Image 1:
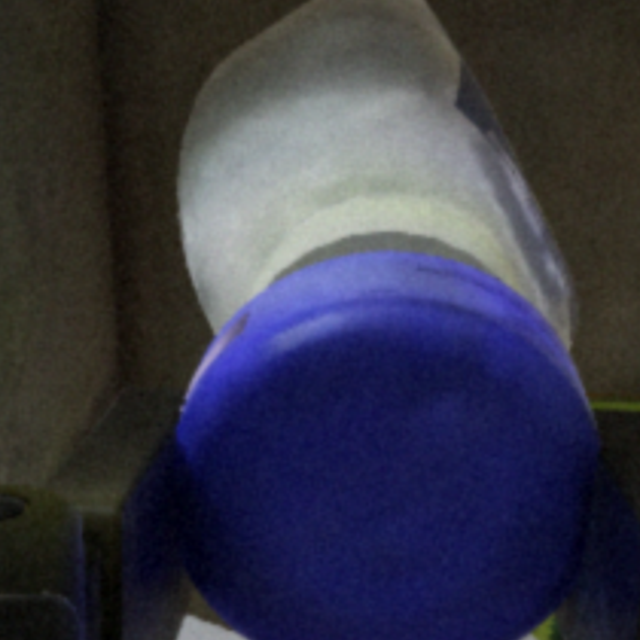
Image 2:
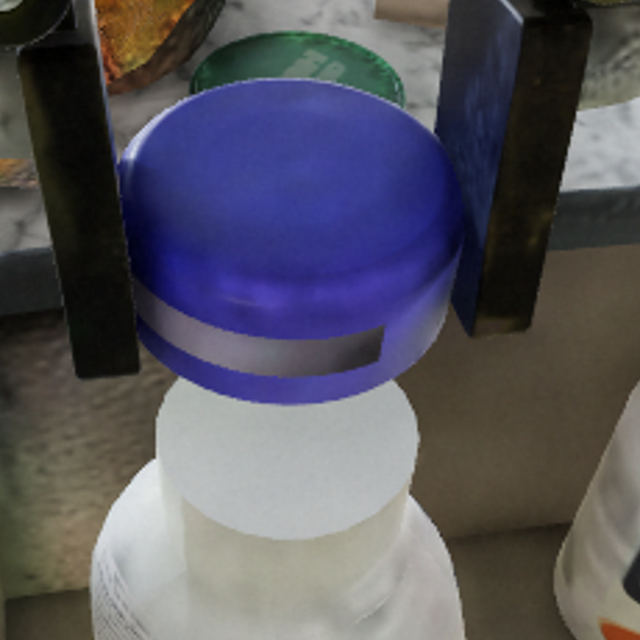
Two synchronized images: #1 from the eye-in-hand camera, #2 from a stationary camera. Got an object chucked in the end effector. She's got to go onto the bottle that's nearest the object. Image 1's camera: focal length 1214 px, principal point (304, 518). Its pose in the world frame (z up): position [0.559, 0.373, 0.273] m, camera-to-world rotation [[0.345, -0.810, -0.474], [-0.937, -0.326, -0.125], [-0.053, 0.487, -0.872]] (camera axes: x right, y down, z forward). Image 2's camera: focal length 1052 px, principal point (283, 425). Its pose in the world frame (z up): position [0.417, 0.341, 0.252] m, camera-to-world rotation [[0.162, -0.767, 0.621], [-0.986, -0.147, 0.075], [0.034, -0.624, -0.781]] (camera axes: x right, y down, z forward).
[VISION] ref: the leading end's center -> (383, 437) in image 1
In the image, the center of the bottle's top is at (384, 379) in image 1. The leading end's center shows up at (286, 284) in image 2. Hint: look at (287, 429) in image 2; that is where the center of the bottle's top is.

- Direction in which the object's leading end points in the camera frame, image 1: [0.05, -0.50, 0.87]
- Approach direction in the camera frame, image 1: [0.05, -0.49, 0.87]
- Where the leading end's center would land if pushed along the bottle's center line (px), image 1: (382, 350)
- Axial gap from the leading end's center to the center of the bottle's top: 24 mm
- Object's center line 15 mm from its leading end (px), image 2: (292, 187)
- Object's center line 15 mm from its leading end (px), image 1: (384, 510)
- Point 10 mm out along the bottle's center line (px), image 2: (290, 381)
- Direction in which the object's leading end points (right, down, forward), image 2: [-0.04, 0.61, 0.79]
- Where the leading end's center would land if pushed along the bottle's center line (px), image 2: (280, 409)
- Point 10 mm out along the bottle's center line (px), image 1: (384, 413)
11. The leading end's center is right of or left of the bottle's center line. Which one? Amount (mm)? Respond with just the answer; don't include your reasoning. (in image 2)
Left, 1 mm
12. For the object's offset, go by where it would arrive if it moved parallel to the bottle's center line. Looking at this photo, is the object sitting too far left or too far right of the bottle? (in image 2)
It's sitting too far left.
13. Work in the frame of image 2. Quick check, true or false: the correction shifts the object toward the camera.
True
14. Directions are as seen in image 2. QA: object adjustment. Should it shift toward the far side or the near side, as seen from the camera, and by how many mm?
Near side, 4 mm
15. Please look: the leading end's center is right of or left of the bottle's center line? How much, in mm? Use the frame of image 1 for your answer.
0 mm
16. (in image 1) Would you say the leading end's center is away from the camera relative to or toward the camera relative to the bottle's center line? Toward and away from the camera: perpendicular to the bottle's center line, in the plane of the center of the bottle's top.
Toward
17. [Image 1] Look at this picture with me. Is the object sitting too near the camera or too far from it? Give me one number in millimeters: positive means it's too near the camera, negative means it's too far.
+4 mm
